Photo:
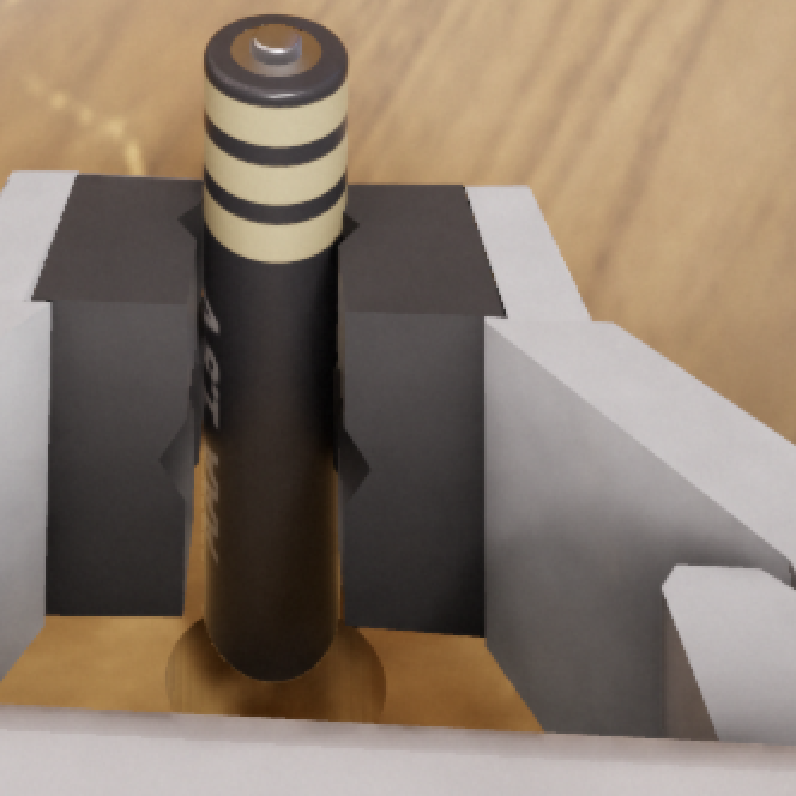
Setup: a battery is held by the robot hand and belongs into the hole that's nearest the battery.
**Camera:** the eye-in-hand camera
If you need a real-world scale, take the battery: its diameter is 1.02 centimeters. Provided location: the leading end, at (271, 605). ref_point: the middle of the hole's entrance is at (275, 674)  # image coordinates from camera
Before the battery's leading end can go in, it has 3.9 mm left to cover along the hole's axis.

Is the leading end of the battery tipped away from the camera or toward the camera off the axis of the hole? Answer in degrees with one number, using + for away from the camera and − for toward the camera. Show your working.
If it were straight, the battery would be seen about 61° from end-on
It's seen about 39° from end-on
Its back end leans 61 - 39 = 22° toward the camera, so its leading end points away from the camera
Answer: +22
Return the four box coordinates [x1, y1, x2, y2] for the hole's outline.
[165, 599, 386, 767]
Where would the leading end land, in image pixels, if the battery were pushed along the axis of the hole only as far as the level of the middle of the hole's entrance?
(270, 671)
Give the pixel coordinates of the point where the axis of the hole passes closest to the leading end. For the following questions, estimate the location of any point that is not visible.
(275, 608)
